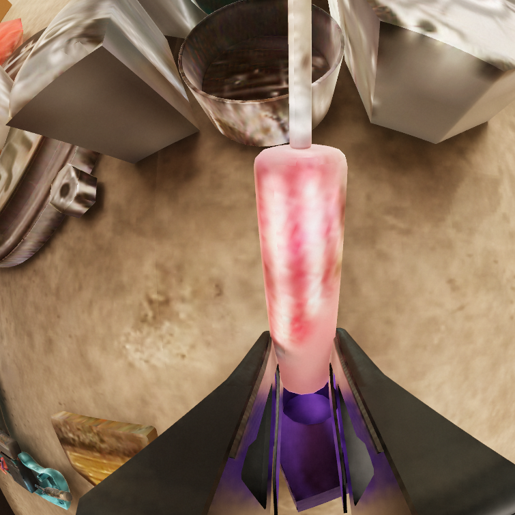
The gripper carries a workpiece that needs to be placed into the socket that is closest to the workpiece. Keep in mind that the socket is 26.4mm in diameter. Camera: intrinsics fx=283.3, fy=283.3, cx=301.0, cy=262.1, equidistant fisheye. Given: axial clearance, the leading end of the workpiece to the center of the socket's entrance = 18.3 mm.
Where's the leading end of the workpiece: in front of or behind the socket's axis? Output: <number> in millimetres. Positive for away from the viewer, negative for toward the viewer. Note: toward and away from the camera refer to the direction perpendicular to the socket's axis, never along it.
-0.1

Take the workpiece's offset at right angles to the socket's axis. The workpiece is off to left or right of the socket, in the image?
Left

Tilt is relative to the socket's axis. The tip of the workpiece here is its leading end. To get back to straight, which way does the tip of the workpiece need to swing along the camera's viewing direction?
Toward the camera

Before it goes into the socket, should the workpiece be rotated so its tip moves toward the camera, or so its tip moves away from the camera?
It should be rotated so its tip moves toward the camera.

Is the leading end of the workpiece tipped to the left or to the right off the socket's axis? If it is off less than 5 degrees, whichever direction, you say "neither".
neither
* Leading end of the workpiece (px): (303, 374)
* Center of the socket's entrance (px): (309, 399)
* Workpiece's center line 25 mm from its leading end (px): (303, 332)
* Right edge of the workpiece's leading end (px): (329, 374)
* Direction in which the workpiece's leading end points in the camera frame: [0.01, 0.84, 0.54]
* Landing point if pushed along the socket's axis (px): (304, 400)
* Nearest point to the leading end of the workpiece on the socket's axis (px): (309, 374)
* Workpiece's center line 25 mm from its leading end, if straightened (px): (301, 328)
